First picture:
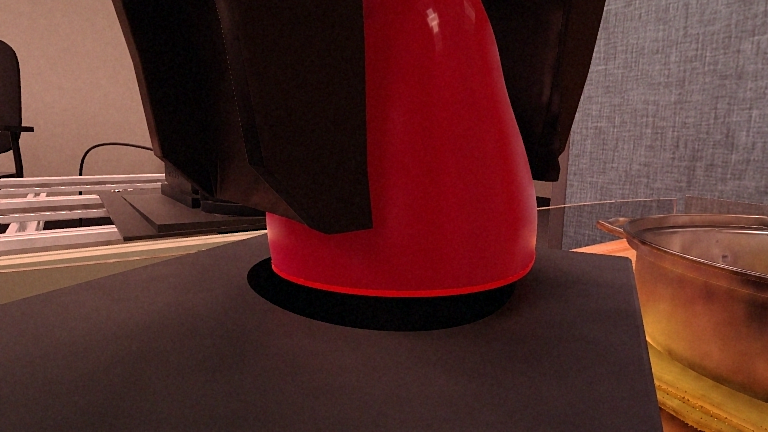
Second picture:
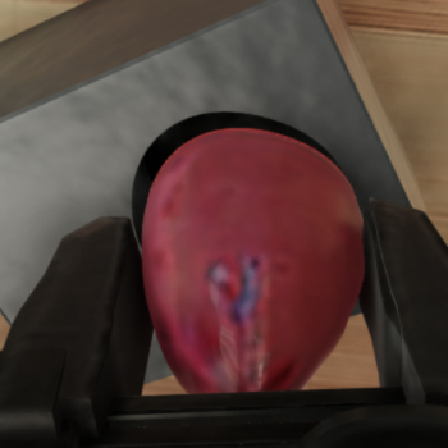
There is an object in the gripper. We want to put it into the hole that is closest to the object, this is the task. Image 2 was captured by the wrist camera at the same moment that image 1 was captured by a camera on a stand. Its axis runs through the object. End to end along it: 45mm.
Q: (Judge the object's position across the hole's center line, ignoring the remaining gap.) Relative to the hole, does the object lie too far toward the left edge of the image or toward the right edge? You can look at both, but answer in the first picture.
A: It lies too far toward the right edge.

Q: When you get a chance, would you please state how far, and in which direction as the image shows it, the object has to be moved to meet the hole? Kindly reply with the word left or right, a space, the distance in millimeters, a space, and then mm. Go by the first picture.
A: left 3.1 mm

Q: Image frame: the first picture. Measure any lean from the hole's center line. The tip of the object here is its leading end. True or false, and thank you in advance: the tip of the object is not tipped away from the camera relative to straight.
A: True

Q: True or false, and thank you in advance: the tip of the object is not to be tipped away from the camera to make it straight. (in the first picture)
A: False

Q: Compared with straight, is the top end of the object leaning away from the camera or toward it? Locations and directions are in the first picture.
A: Away

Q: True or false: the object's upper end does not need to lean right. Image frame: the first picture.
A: false

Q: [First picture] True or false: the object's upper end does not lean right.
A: true

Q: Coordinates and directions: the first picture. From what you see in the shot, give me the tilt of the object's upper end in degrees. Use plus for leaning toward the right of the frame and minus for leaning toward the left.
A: -3°
